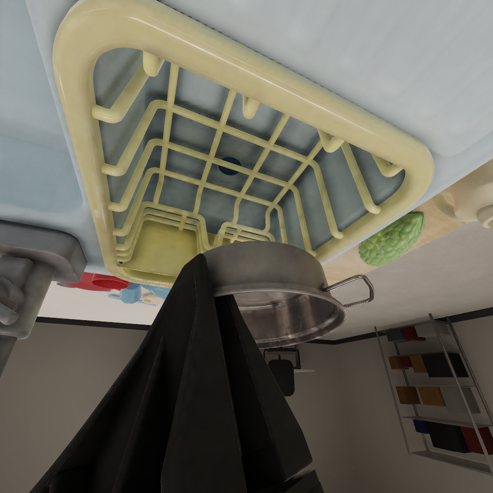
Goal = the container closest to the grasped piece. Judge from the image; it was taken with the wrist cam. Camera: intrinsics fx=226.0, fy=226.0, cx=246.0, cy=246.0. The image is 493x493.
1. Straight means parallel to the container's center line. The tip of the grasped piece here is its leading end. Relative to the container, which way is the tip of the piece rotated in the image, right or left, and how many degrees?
Left, 2 degrees
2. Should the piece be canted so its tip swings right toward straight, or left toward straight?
Right
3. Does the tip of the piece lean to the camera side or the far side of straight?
It leans to the far side, by 6°.
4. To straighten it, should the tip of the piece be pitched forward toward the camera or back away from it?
The tip should be pitched forward toward the camera.
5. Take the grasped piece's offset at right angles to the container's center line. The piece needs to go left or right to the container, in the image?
Left
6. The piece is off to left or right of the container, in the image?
Right
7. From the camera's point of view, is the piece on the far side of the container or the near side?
The far side
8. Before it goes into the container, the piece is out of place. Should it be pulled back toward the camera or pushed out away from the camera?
Pulled back
